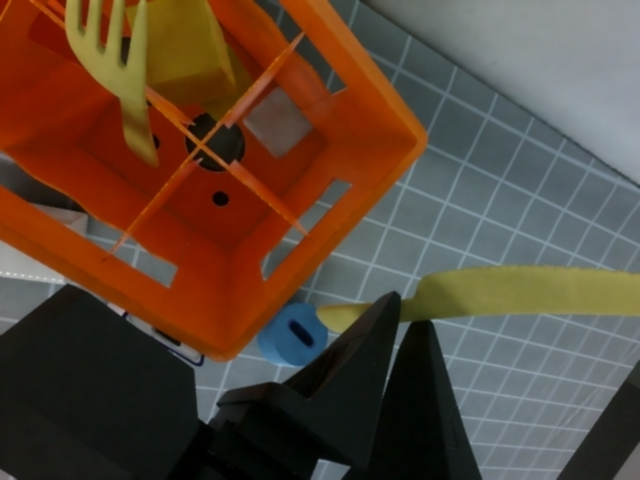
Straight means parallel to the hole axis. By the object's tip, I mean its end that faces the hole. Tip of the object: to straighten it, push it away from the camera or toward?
Toward

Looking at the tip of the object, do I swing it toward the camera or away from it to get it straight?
Toward

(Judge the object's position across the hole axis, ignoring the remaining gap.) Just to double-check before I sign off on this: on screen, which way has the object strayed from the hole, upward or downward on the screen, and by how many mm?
Upward, 7 mm

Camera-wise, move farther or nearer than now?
Nearer
